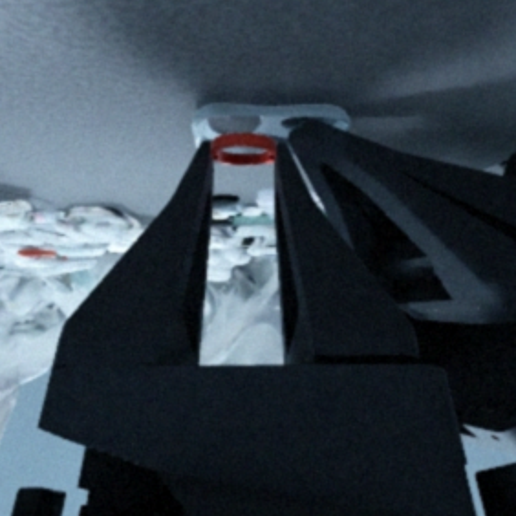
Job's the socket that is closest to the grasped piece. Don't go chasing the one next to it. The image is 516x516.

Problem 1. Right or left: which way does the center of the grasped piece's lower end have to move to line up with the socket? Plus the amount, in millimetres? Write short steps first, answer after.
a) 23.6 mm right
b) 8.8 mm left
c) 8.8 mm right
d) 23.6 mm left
Leading end at (244, 144), socket at (269, 136)
Gap along the axis ≈ 6.6 mm
Pushed straight in, it lands at (244, 126)
Its miss has a component of 25.6 px left
Scale that way ≈ 2.91 px/mm
Offset = 25.6 / 2.91 = 8.8 mm
Answer: c
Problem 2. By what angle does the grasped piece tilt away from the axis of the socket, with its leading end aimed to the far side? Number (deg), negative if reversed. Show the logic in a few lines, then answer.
If it were straight, the grasped piece would be seen about 69° from end-on
It's seen about 75° from end-on
Its tail end leans 75 - 69 = 6° to the far side, so its leading end points to the near side
Answer: -6
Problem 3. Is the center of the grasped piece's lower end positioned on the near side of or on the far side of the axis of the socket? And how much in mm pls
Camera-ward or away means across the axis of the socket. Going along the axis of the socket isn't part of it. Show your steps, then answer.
Leading end at (244, 144), socket at (269, 136)
Gap along the axis ≈ 6.6 mm
Pushed straight in, it lands at (244, 126)
Its miss has a component of 9.9 px to the near side
Scale that way ≈ 1.11 px/mm
Offset = 9.9 / 1.11 = 8.9 mm
Answer: Near side, 8.9 mm
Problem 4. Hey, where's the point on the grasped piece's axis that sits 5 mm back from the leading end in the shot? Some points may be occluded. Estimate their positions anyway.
(243, 159)
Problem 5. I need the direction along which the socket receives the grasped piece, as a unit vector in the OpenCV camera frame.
[-0.01, -0.93, 0.36]
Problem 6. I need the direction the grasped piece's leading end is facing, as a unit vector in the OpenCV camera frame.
[0.00, -0.96, 0.26]
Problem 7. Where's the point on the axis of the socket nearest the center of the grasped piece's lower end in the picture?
(270, 153)
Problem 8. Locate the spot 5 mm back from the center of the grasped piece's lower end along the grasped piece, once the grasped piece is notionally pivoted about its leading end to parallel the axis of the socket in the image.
(244, 159)
